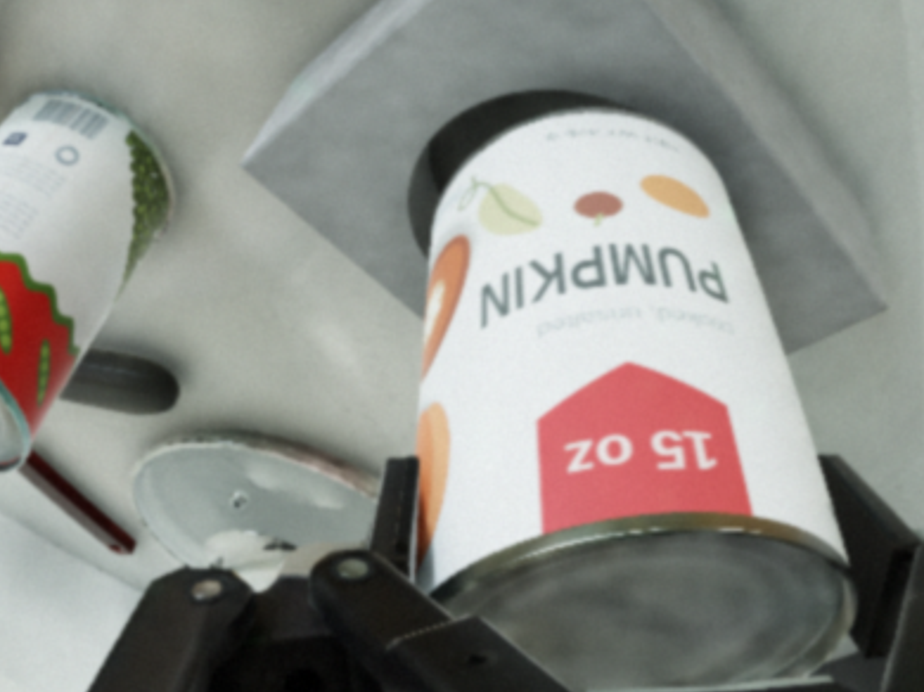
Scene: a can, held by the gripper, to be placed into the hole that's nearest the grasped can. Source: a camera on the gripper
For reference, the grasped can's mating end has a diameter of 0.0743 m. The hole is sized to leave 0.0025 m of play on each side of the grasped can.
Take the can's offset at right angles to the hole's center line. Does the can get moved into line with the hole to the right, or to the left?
left
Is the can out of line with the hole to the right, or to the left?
right
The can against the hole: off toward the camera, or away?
toward the camera
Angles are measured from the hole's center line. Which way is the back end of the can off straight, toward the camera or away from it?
Toward the camera, by 4.0°.
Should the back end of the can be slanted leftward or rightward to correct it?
It should be slanted leftward.
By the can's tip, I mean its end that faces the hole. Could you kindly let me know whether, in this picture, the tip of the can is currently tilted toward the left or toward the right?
The tip is tilted toward the left.
